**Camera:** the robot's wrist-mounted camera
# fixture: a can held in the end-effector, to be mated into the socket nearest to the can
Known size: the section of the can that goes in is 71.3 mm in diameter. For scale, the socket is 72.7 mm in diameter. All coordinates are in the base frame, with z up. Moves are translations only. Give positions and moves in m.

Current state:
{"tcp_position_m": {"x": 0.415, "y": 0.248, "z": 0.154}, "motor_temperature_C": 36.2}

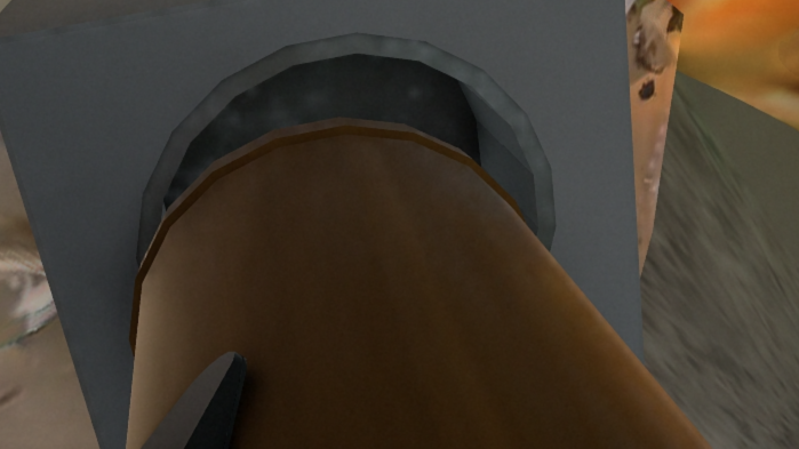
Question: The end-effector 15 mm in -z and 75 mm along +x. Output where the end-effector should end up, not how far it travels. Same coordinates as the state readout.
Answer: {"x": 0.490, "y": 0.248, "z": 0.139}
